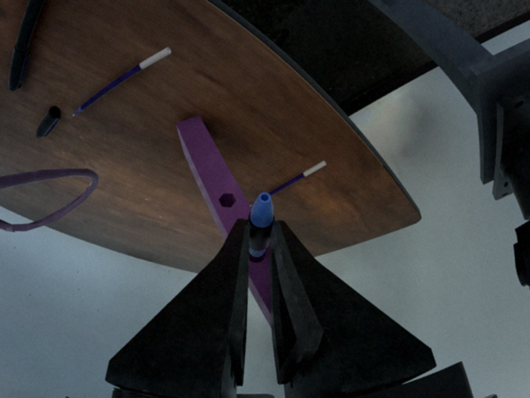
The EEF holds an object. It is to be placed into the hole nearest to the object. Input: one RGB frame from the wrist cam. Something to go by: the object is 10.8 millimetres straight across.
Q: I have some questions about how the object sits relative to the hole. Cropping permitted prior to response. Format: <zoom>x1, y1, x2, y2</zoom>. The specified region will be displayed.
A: <zoom>210, 200, 310, 300</zoom>
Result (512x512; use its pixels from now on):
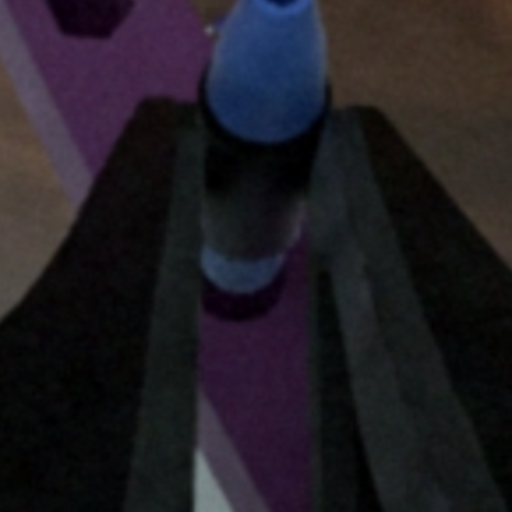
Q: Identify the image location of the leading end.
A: x=240, y=254
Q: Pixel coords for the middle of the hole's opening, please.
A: x=235, y=273
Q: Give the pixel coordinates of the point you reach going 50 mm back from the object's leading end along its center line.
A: x=276, y=18
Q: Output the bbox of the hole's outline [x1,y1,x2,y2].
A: [184, 225, 286, 321]
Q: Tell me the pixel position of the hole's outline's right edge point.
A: x=286, y=279
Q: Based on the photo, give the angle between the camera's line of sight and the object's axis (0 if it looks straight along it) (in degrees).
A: 19 deg
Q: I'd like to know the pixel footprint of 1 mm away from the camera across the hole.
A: 8.2
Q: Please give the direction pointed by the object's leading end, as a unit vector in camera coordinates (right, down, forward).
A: [-0.08, 0.51, 0.86]
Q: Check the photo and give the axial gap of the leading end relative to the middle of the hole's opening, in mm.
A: 12.9 mm
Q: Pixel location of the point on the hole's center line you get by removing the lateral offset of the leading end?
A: x=240, y=236
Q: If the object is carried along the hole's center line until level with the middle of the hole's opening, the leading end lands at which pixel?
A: x=235, y=289
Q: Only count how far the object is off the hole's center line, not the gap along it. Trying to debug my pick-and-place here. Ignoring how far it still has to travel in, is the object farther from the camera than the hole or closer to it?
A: Closer
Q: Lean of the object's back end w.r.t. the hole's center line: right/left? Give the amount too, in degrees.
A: 0 deg
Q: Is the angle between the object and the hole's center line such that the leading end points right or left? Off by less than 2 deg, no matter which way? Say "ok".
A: ok
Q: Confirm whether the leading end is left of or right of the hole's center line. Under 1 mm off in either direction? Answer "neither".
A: neither
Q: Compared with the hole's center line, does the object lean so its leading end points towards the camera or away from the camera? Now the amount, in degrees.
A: Towards, 1 deg
